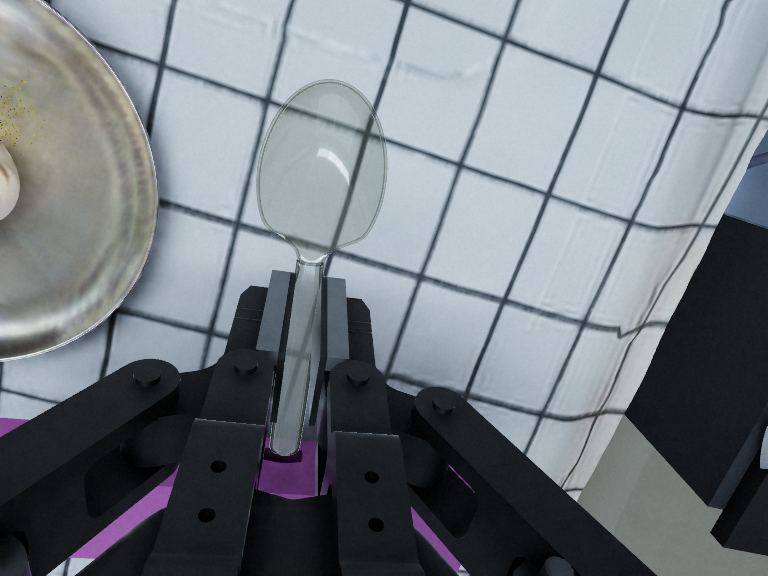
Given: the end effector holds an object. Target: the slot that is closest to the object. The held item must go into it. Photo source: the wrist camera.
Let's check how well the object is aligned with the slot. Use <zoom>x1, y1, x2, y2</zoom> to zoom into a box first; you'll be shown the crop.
<zoom>220, 380, 330, 490</zoom>
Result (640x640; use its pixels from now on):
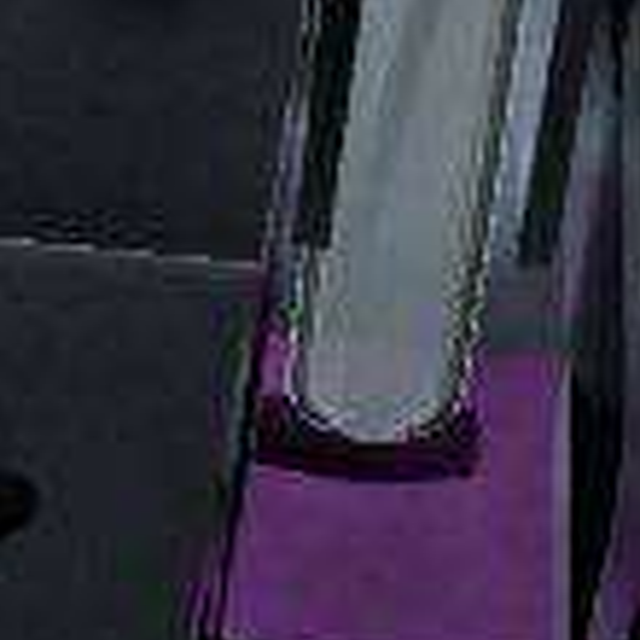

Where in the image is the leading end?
[369, 437]

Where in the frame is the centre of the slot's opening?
[363, 440]

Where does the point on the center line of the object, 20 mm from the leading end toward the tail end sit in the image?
[397, 226]

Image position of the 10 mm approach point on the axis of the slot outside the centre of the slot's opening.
[377, 338]

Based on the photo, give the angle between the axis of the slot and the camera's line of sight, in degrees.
37

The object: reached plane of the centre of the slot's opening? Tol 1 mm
no

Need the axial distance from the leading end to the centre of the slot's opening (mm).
3.4

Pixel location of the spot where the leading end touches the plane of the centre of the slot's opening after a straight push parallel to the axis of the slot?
[365, 471]

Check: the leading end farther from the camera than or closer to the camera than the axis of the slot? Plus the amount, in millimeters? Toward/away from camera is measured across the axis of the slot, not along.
2.2 mm closer

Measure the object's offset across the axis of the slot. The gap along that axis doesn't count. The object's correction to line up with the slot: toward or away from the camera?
Away
